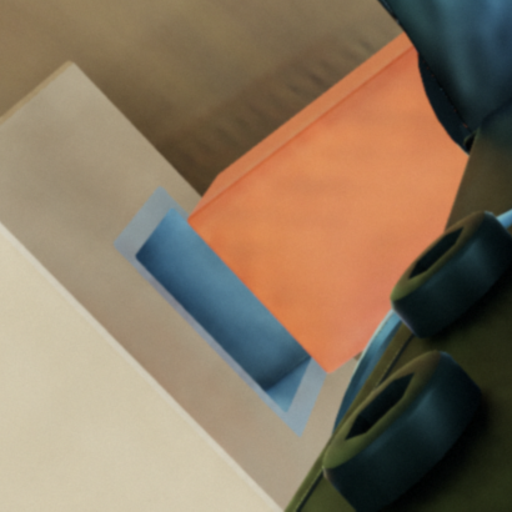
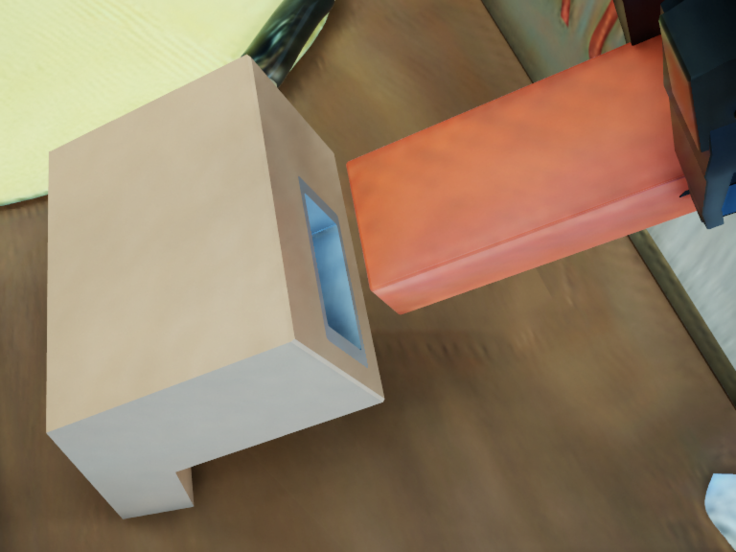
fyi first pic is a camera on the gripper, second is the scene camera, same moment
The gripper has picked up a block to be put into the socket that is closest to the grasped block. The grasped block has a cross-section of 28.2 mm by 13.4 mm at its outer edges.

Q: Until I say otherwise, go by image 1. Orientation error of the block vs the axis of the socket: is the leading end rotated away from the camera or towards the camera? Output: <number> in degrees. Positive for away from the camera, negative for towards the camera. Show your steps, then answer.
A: If it were straight, the block would be seen about 61° from end-on
It's seen about 60° from end-on
Its back end leans 61 - 60 = 1° towards the camera, so its leading end points away from the camera
Answer: 1
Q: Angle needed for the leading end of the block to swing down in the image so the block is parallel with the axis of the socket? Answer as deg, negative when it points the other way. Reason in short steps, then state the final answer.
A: Leading end at (270, 274)
20 mm back along its center line: (382, 190)
If it were straight, that would be at (381, 186)
The difference has a component of 3.9 px down in the image
At about 7.59 px/mm, that's 3.9 / 7.59 = 0.5 mm
Its back end leans asin(0.5 / 20) = 1° that way, so its leading end points up in the image
Answer: 1
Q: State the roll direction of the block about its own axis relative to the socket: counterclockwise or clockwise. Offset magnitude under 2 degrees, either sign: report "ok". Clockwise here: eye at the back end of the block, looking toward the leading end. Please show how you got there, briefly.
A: Across its leading end, its midline runs from (200, 197) to (339, 348)
Matched to the socket, that would run from (200, 197) to (339, 349)
So it's rolled about 1° counterclockwise
Answer: ok
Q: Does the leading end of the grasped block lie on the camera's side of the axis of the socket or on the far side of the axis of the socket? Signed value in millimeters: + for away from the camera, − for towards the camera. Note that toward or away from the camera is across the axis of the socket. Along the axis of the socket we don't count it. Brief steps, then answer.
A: Image 1: leading end at (270, 274), socket at (227, 307)
Image 2: leading end at (371, 238), socket at (332, 271)
Let g be the gap along the axis, d the offset away from image 1's camera, and s the offset downward in image 1
s ≈ 0.1 mm
In image 1 it looks 6.8 mm out along the axis: 0.86 g + 0.52 d = 6.8
In image 2 it looks -3.0 mm across the axis (down is positive): 0.69 d + 0.72 s = -3.0
Solving: g = 10.6 mm, d = -4.5 mm
Answer: -4.5
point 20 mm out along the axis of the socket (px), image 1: (334, 223)
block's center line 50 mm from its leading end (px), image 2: (634, 137)
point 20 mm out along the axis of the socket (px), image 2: (426, 234)
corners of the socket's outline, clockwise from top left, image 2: (304, 192), (337, 225), (362, 351), (327, 325)
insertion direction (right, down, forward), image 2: [-0.90, 0.35, 0.28]
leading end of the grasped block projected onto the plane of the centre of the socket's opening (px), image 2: (322, 258)
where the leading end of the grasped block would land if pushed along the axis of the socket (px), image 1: (213, 319)
